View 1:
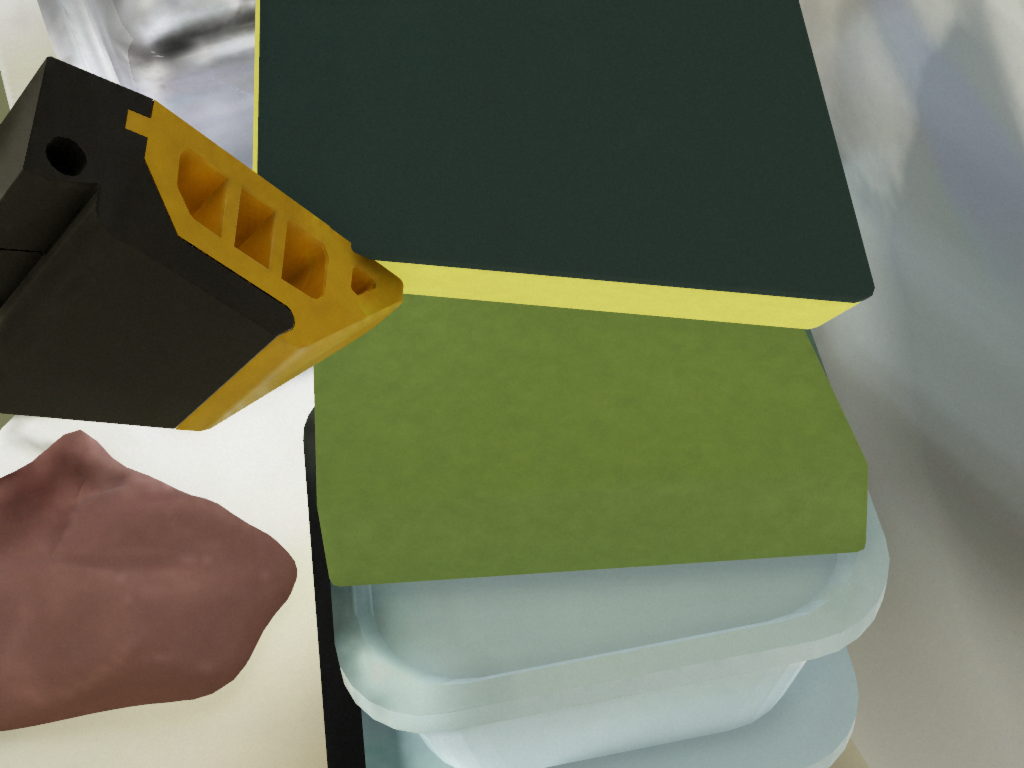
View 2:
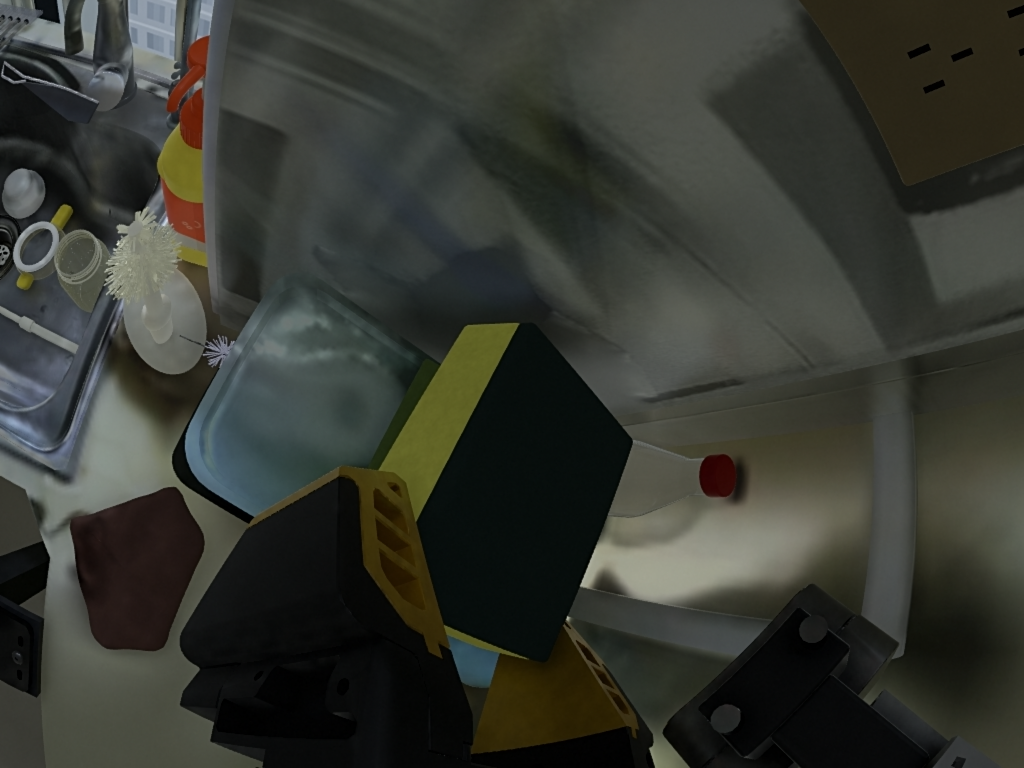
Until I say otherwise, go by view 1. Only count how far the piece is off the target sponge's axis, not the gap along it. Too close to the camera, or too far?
Too far.

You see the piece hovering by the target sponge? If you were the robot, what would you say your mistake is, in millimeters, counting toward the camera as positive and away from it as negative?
-9 mm

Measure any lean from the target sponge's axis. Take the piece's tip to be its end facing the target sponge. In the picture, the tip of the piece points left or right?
left

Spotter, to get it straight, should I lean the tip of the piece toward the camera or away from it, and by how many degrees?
Toward the camera, 12.4°

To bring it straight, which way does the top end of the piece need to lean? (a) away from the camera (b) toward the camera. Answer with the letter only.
a

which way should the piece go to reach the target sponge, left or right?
right

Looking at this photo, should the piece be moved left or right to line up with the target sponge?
It should be moved right.

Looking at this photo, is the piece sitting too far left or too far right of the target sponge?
It's sitting too far left.
